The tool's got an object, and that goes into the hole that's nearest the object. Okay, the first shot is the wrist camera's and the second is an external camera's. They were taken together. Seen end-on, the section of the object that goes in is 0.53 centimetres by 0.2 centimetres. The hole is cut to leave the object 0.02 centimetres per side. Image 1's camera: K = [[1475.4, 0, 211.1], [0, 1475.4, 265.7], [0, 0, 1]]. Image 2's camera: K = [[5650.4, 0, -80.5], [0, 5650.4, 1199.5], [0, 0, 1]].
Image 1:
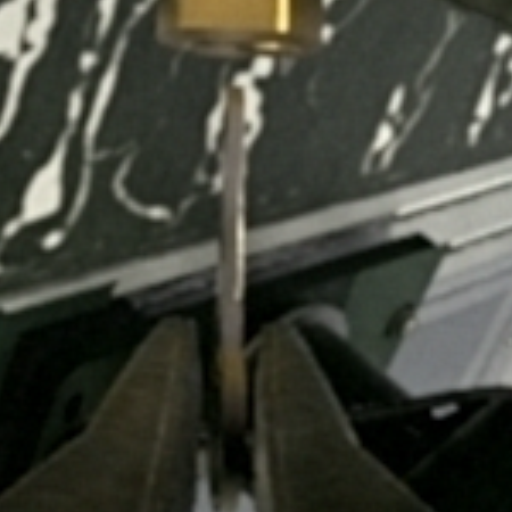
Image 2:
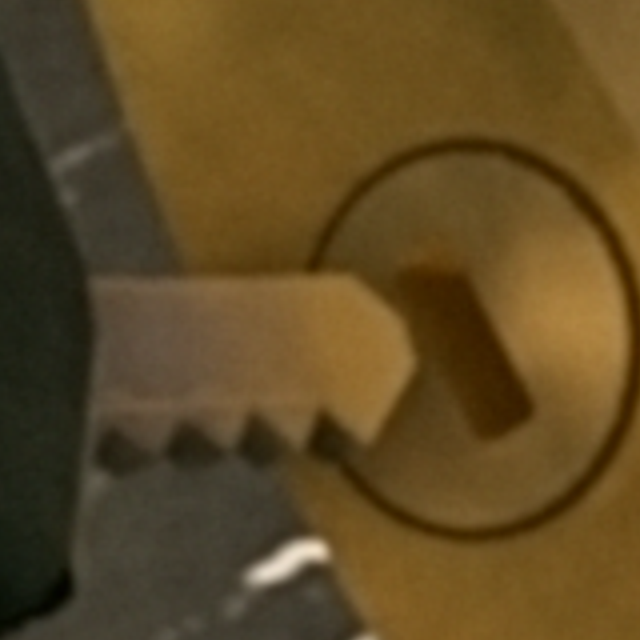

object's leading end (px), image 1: (235, 85)
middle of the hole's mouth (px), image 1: (241, 48)
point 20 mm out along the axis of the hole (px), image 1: (233, 255)
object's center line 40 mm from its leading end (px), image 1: (222, 496)
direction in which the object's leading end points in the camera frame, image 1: [0.03, -1.00, -0.06]
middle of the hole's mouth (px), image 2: (464, 341)
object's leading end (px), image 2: (385, 347)
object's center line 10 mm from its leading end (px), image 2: (193, 358)
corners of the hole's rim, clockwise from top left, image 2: (386, 271), (444, 229), (543, 412), (484, 453)
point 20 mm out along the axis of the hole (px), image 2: (83, 394)
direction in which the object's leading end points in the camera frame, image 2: [0.60, -0.15, 0.79]
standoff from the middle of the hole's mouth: 3.6 mm
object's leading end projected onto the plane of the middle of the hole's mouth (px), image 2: (447, 339)
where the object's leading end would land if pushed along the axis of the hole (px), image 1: (236, 48)
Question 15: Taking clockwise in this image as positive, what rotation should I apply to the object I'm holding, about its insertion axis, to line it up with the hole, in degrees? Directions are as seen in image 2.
-7°
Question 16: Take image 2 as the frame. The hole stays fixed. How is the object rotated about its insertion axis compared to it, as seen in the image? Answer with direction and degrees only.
clockwise 7 degrees
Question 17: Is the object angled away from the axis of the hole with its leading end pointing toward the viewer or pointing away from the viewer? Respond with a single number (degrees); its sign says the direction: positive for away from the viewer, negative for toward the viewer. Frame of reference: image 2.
0
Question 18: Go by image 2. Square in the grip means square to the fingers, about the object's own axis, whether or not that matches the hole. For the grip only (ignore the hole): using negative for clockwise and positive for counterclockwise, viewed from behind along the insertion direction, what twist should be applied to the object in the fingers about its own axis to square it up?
5°
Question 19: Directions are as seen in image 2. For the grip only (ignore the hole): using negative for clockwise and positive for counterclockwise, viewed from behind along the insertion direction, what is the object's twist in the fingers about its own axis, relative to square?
-5°
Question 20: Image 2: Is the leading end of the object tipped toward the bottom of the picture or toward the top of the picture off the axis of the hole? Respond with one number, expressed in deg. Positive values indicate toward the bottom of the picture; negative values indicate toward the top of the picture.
3
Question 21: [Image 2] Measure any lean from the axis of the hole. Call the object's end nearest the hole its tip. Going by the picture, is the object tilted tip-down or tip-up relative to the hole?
tip-down
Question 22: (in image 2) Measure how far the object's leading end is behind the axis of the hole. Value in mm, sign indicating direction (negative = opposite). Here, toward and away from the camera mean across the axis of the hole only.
0.6
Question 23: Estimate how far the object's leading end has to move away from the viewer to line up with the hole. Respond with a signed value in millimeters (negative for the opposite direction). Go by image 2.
-0.6
